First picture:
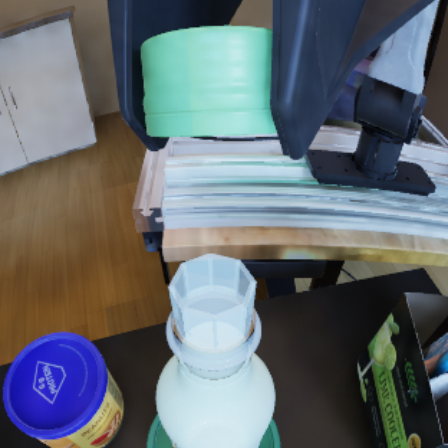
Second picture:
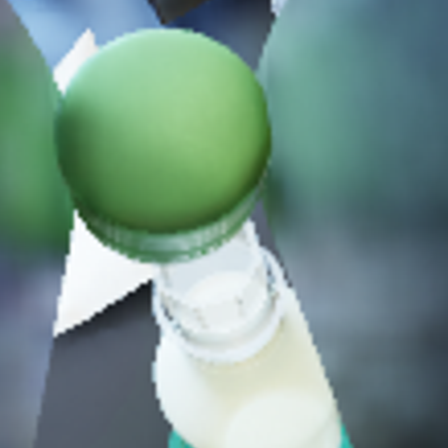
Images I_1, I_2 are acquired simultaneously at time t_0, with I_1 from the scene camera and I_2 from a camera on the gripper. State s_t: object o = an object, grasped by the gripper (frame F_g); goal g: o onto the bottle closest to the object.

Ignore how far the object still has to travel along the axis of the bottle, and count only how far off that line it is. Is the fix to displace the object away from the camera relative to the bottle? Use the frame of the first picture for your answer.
No
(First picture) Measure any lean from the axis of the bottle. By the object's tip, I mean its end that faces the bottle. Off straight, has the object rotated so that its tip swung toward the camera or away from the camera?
Toward the camera
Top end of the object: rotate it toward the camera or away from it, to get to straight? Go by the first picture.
Toward
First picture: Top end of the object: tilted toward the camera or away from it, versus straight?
Away
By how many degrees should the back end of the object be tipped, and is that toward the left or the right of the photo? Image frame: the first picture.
2°, toward the right.
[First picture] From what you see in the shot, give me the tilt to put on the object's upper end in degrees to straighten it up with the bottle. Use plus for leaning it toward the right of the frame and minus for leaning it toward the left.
2°
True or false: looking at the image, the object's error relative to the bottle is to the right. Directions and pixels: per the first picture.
True
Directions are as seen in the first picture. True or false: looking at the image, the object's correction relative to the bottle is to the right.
False
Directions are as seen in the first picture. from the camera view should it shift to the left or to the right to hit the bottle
to the left
